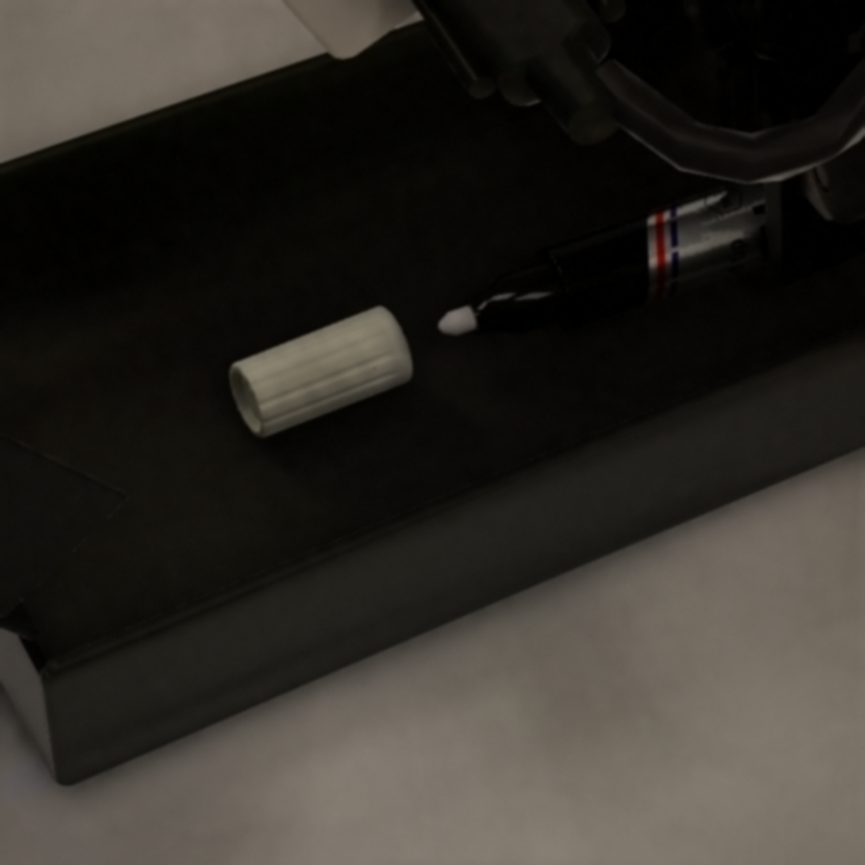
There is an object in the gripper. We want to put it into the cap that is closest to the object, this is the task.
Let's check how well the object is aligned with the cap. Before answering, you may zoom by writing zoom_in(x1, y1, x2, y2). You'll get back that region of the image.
zoom_in(340, 170, 610, 440)
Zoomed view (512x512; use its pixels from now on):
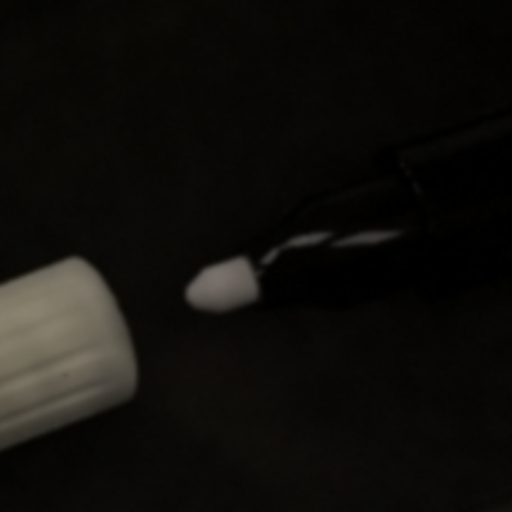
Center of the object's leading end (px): [185, 299]
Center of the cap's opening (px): [102, 328]
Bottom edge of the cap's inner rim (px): [126, 389]
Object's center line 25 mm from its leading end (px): [443, 213]
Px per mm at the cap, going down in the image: 11.3
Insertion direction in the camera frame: [-0.88, 0.35, -0.33]
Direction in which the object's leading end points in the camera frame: [-0.92, 0.32, -0.22]
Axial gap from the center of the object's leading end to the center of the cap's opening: 8.2 mm
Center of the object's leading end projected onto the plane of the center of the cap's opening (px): [104, 331]
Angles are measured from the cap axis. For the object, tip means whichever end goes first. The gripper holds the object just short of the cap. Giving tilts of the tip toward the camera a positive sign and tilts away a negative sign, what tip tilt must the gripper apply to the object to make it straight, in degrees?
+6°
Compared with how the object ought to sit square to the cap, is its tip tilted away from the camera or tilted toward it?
Away from the camera
